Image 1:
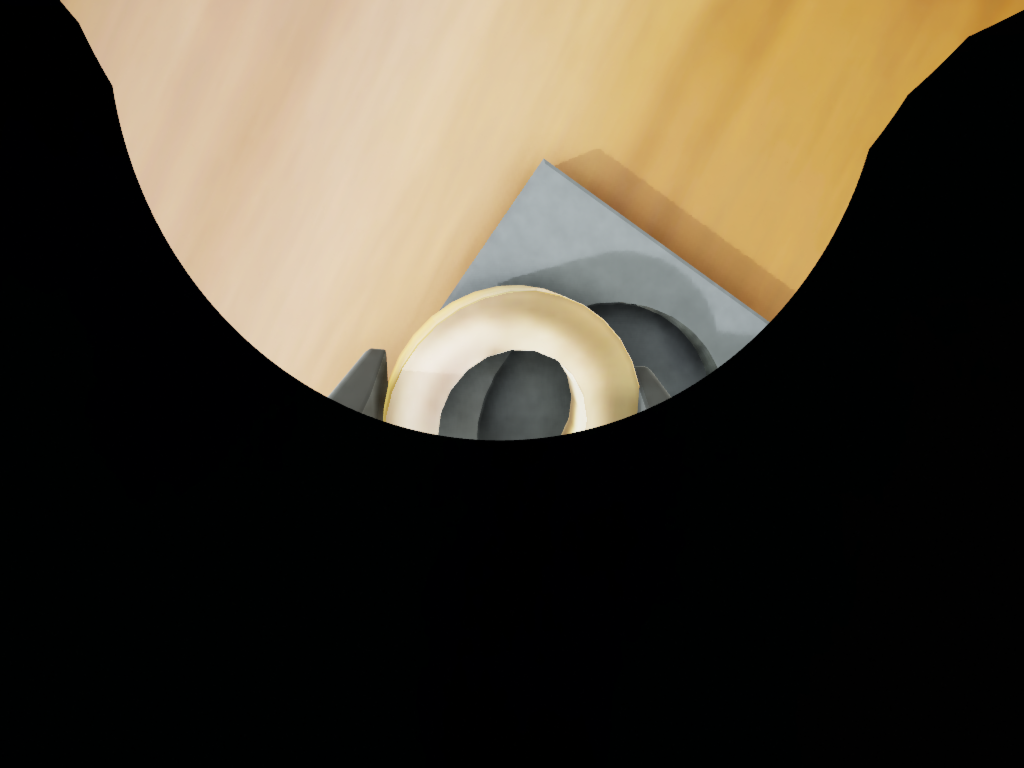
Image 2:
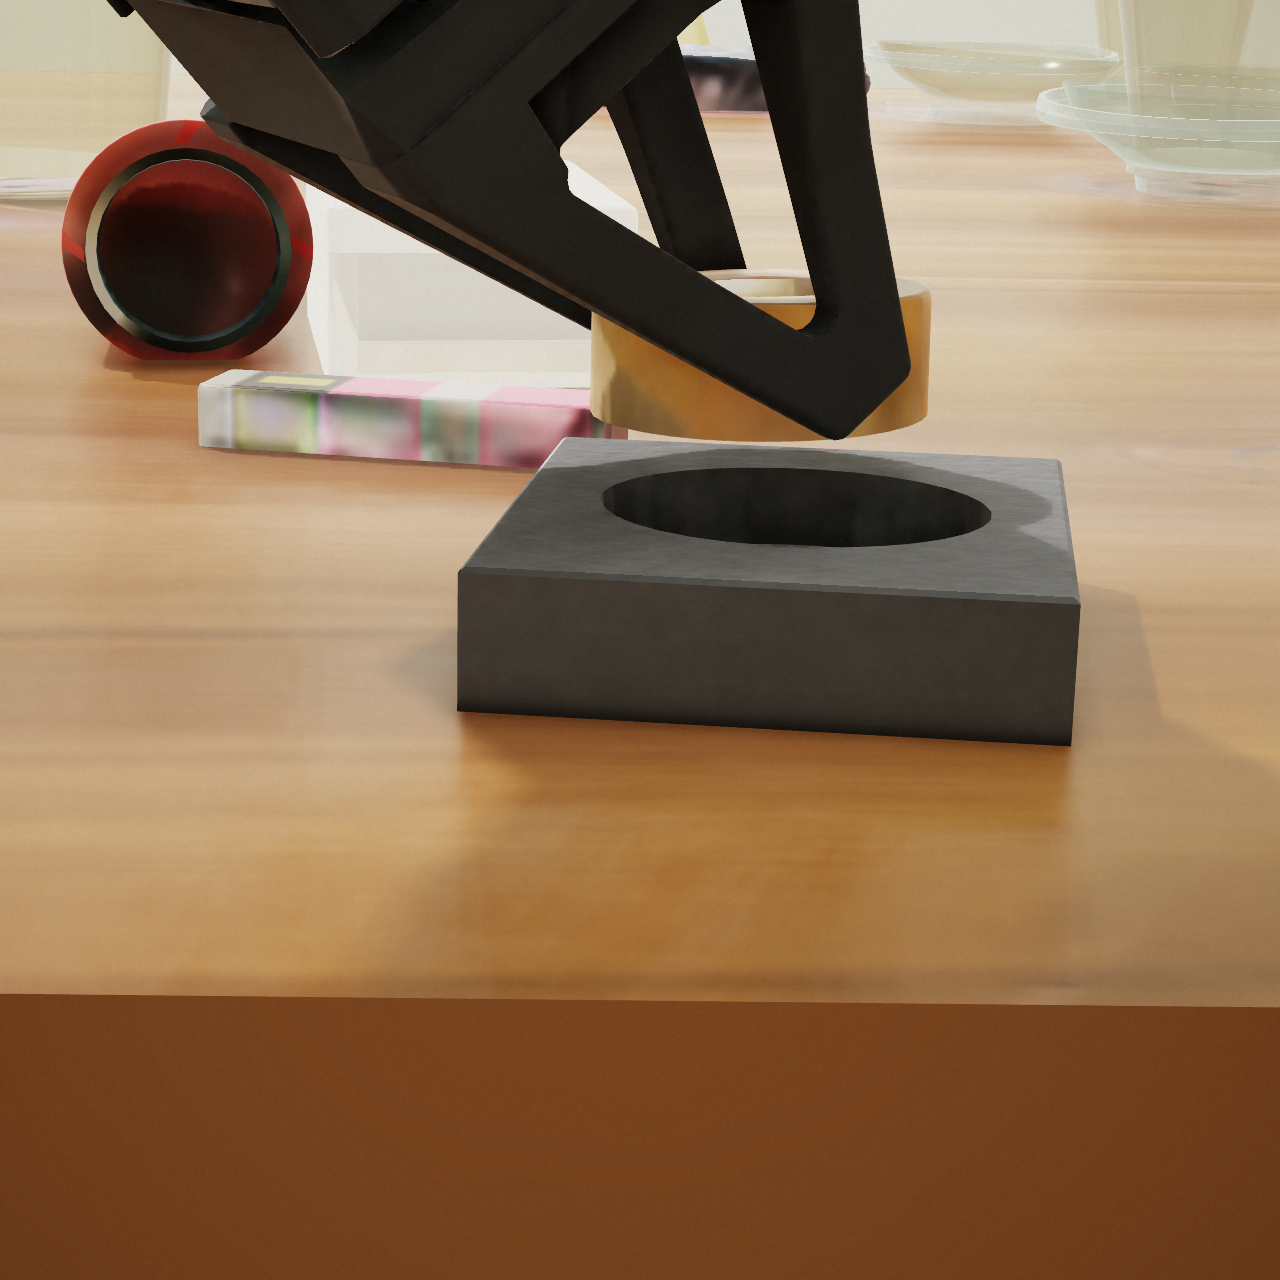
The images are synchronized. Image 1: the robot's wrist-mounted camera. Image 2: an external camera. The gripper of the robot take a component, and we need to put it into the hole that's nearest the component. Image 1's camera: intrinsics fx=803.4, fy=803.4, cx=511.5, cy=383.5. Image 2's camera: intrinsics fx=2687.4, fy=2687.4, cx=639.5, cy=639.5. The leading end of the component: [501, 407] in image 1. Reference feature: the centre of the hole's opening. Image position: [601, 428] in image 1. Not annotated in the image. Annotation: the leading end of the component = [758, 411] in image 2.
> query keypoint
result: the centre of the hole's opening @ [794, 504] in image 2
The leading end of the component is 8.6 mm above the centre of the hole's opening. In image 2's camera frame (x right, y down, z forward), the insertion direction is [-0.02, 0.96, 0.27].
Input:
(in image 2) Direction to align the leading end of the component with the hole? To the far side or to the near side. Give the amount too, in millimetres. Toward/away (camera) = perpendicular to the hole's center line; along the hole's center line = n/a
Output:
Near side, 20.0 mm

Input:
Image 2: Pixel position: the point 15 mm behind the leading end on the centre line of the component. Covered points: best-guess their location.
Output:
[758, 303]

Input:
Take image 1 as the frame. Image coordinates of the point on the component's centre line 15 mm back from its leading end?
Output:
[502, 422]

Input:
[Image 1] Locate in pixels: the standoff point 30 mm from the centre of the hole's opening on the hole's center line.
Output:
[628, 461]

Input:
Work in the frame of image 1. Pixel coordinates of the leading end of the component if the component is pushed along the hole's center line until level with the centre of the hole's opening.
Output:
[500, 400]

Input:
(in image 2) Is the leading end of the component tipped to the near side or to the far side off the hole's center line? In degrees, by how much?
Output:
Far side, 1 degree

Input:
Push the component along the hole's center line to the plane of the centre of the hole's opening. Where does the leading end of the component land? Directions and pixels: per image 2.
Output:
[755, 472]

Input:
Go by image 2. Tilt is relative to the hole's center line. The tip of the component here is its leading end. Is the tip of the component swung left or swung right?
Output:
It's swung right.

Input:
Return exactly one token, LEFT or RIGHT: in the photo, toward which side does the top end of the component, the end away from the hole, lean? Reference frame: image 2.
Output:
LEFT

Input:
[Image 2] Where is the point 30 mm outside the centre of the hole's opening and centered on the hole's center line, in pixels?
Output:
[803, 278]

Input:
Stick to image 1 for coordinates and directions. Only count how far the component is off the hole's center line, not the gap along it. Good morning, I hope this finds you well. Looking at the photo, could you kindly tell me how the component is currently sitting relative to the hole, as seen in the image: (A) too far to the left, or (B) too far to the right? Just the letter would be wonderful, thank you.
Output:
A

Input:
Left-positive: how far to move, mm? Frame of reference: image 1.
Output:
-20.0 mm

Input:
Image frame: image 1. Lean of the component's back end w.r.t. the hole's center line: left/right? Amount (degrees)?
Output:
0 degrees
